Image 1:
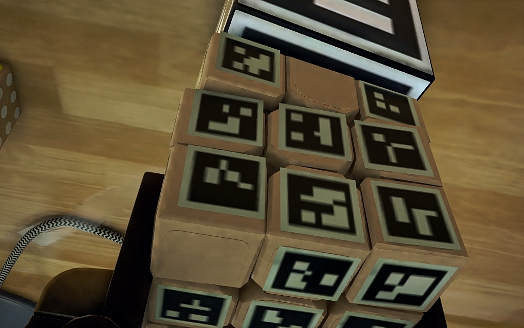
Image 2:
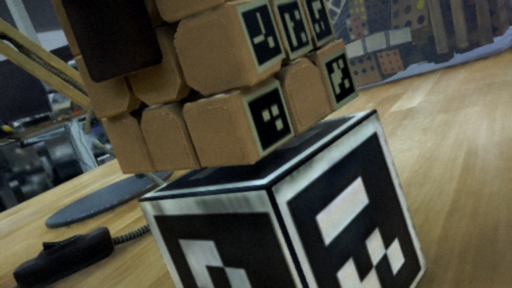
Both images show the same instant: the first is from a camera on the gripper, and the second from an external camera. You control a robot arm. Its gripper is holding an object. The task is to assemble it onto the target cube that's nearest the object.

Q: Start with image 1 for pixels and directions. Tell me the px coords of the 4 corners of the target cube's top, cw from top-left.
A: (232, 2), (438, 79), (339, 199), (180, 150)
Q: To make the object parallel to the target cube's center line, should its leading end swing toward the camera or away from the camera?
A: Toward
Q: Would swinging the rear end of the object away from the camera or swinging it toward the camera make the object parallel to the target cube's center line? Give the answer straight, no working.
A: Away
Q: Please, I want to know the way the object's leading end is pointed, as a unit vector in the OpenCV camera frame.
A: [0.06, -0.70, 0.71]
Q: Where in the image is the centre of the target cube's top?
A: (296, 118)
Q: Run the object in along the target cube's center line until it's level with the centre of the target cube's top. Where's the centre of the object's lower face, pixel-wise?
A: (284, 127)
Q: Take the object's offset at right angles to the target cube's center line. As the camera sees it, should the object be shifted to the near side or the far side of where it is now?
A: the near side
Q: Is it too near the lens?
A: No
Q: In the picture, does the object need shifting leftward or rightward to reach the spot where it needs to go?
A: It needs shifting rightward.
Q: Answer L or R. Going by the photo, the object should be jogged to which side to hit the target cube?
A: R
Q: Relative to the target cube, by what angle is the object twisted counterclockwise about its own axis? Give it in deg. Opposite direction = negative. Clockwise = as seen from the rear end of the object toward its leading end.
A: 1
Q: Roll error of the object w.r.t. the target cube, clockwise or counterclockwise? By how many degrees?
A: Counterclockwise, 1 degree
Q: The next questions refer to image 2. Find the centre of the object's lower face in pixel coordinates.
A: (243, 136)
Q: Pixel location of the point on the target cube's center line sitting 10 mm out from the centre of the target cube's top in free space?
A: (245, 123)
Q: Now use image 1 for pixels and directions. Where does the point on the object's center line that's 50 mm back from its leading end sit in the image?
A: (276, 294)
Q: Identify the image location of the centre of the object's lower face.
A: (283, 141)
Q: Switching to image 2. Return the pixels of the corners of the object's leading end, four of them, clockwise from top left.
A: (121, 176), (237, 118), (362, 96), (253, 168)
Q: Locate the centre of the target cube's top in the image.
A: (256, 153)
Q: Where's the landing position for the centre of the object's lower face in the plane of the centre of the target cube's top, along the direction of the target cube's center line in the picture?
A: (249, 153)
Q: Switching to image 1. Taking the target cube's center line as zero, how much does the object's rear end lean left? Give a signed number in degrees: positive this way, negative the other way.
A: -2
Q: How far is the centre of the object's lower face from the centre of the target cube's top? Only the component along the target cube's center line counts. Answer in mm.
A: 6 mm
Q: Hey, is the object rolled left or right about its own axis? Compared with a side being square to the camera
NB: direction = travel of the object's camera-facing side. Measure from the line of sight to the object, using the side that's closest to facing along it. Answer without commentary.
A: Right
